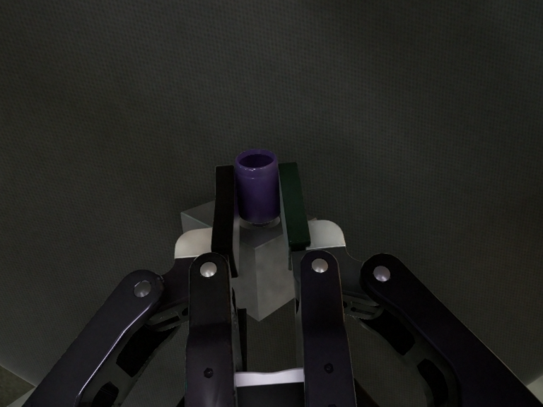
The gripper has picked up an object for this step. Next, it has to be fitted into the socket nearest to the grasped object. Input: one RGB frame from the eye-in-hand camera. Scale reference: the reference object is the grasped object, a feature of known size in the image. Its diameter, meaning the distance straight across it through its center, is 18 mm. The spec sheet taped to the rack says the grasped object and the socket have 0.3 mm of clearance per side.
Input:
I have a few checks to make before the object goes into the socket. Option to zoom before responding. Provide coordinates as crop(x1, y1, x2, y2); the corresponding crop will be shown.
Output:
crop(160, 110, 340, 290)
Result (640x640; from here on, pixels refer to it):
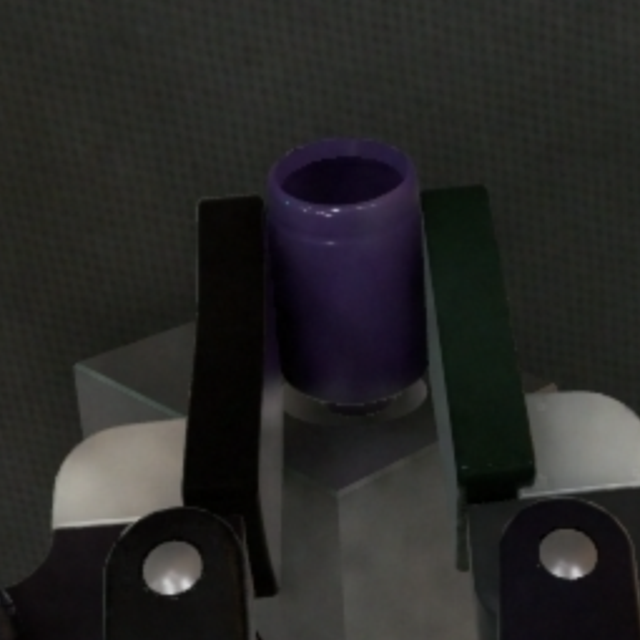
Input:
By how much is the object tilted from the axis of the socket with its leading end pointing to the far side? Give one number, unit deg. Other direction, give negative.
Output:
14
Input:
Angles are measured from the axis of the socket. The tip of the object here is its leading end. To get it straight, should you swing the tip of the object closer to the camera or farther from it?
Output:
closer
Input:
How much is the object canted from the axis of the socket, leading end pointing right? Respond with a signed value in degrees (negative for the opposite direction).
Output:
1
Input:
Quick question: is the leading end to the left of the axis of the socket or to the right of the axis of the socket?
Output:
right
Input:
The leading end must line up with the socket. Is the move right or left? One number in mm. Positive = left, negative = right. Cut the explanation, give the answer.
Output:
0.7
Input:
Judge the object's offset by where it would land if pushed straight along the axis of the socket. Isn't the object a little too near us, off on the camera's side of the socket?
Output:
Yes
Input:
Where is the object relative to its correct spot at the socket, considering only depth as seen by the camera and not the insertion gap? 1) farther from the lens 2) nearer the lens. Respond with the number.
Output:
2
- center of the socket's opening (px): (352, 392)
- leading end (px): (357, 392)
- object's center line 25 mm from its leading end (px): (344, 209)
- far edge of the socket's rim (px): (350, 362)
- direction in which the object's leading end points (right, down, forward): [0.04, 0.80, 0.59]
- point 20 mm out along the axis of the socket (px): (344, 238)
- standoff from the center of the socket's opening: 3.5 mm
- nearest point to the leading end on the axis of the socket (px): (351, 367)
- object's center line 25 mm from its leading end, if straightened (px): (347, 186)
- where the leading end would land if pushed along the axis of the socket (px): (358, 419)
